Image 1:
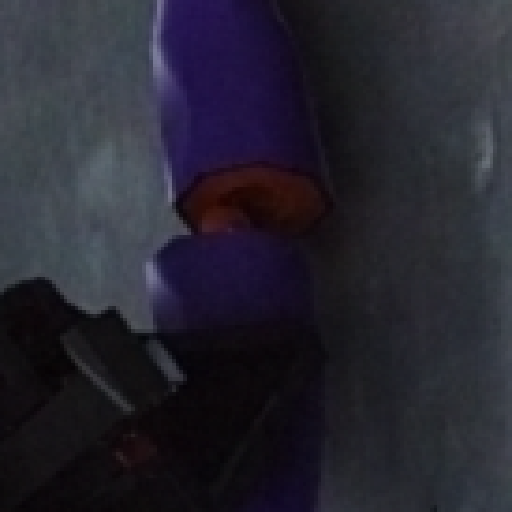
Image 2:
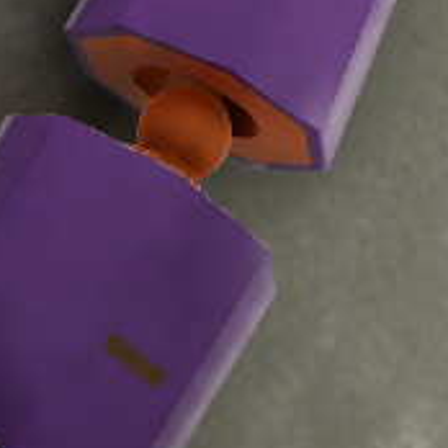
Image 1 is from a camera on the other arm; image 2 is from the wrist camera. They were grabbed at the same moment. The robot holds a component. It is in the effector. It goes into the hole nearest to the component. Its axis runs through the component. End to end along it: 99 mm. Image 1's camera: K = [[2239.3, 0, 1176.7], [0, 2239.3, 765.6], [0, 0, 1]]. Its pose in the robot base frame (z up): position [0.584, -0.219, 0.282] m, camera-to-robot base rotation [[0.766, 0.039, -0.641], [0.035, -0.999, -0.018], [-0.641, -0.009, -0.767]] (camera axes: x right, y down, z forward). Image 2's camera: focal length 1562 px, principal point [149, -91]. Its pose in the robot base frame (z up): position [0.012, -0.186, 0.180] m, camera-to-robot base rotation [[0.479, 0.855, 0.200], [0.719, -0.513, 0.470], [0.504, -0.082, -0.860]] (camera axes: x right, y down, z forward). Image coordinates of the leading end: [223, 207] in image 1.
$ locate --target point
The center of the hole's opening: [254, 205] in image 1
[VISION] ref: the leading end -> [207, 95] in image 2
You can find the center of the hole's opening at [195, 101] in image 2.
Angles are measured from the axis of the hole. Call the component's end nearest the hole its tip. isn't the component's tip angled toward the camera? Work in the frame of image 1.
yes
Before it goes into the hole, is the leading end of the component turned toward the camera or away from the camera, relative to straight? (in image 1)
toward
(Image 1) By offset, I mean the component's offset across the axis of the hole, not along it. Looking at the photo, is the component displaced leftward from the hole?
Yes
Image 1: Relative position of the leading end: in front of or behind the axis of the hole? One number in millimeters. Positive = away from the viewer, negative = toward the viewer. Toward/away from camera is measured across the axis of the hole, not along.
-1.2
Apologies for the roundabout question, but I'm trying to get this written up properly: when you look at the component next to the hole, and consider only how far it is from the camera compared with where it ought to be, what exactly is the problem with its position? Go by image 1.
It's too close to the camera
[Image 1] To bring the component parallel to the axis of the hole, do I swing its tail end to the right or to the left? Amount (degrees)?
Right, 3°
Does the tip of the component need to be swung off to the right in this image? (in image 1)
No.
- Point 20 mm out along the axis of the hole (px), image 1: [268, 278]
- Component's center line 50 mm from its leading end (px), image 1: [248, 403]
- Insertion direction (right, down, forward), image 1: [-0.28, -0.92, 0.27]
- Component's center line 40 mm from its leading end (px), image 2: [24, 396]
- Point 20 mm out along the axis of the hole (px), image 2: [122, 249]
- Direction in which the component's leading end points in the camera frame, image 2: [0.51, -0.77, 0.40]
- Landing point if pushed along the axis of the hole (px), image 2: [209, 90]
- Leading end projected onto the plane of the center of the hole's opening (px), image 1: [223, 205]
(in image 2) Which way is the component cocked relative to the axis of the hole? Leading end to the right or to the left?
Right
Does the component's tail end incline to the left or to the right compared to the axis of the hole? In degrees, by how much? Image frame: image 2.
Left, 5°
